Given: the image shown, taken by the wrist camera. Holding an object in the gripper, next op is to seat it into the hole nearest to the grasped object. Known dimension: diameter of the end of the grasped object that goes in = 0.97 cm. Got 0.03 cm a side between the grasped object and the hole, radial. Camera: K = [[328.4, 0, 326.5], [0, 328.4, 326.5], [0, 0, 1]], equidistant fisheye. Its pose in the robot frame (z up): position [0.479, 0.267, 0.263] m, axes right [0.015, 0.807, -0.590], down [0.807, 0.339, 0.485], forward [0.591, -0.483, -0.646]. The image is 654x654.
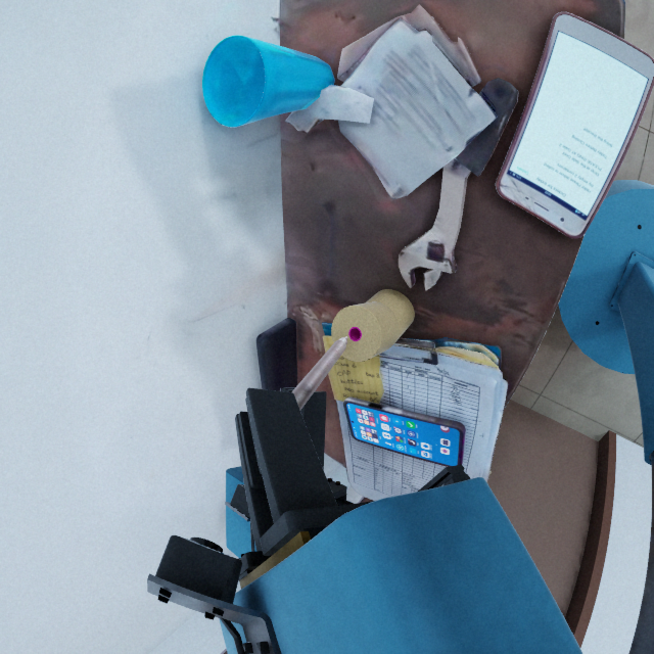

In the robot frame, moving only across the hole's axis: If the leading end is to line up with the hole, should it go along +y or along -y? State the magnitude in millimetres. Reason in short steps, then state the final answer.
Move down in the image ≈ 0.0 mm, along [0.74, 0.60, 0.30]
Move farther from the camera ≈ 1.8 mm, along [0.56, -0.80, 0.23]
y: 0.0 × 0.6 + 1.8 × -0.8 = -1.4 mm
So: 1.4 mm -y
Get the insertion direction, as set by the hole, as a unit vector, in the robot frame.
[0.38, 0.00, -0.93]
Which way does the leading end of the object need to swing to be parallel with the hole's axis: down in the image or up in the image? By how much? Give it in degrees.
13° down
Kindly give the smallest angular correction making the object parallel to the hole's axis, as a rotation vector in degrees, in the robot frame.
[15, -4, 6]
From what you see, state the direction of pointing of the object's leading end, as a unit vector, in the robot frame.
[0.29, -0.28, -0.91]
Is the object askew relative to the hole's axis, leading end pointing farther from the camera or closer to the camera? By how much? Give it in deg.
11° farther
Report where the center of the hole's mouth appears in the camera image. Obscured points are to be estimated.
(355, 334)
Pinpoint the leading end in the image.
(347, 337)
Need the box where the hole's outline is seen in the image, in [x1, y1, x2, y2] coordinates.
[349, 328, 360, 340]
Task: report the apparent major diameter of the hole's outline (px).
12
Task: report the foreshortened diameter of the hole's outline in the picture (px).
10
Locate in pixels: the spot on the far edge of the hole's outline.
(350, 335)
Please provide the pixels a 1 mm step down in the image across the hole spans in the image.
1.2
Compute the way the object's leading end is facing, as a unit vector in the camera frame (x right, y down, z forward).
[0.32, -0.30, 0.90]
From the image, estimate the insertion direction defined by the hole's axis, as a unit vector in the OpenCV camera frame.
[0.55, -0.15, 0.82]
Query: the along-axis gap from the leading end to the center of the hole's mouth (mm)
16.7
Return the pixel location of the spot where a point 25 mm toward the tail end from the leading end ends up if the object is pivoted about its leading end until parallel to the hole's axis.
(330, 342)
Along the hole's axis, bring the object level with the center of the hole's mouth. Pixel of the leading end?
(356, 333)
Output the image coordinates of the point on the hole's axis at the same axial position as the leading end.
(345, 337)
